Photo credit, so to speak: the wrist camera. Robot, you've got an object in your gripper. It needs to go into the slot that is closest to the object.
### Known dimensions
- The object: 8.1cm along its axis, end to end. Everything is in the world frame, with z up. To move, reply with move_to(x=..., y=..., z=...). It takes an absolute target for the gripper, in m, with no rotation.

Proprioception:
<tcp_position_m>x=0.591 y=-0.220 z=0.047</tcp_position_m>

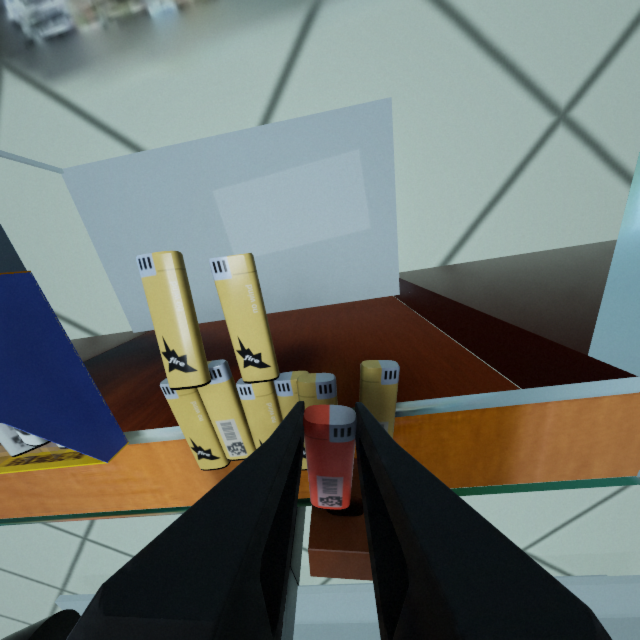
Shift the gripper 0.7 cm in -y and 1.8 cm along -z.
move_to(x=0.591, y=-0.227, z=0.029)
